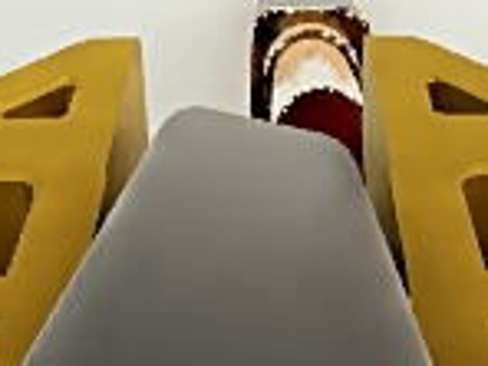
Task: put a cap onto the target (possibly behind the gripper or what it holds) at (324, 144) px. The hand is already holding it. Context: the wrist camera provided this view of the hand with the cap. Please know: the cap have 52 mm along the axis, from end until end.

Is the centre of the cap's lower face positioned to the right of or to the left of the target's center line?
left
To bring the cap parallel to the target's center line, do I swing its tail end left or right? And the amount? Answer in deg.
1° left
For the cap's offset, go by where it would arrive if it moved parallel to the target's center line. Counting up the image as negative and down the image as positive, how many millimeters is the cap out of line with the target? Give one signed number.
+2.3 mm
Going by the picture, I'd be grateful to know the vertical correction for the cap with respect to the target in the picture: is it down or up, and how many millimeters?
Up, 2.3 mm
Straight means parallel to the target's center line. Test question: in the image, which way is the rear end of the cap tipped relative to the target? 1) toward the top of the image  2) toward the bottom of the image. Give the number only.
1
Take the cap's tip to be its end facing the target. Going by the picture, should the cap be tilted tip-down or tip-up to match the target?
tip-up
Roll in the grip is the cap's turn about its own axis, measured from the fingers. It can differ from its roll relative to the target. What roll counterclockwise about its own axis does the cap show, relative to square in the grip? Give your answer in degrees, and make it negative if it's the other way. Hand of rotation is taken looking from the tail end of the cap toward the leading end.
-11
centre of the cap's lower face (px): [244, 236]
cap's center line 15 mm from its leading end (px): [237, 307]
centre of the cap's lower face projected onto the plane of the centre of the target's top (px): [250, 174]
